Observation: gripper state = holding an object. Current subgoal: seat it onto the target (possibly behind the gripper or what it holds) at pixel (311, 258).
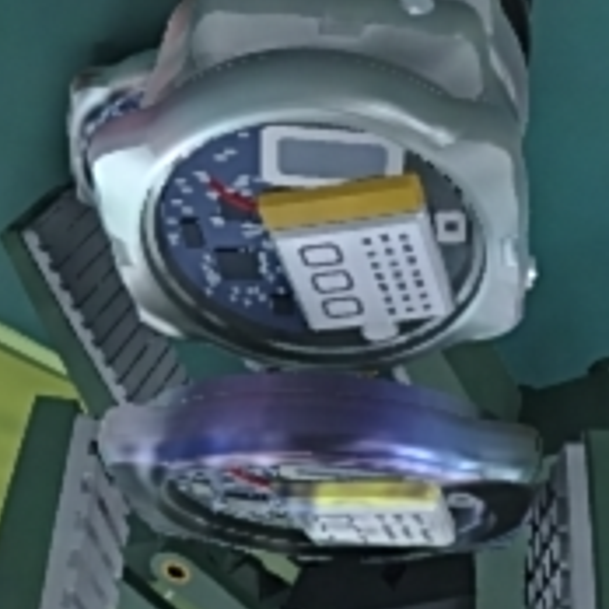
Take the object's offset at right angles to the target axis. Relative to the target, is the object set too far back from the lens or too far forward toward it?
Too far back from the lens, 19.3 mm.
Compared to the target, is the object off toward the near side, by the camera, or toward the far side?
Toward the far side, 19.3 mm.
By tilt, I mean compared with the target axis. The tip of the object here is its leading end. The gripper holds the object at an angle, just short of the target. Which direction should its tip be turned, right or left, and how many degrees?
Right, 2 degrees
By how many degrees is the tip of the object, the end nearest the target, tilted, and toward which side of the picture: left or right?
2° to the left
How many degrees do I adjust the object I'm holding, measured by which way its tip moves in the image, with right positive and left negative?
2°
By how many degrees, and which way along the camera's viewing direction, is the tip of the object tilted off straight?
15° toward the camera
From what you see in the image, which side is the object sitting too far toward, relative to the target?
The right
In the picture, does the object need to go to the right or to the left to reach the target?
It needs to go to the left.
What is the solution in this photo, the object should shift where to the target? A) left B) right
A
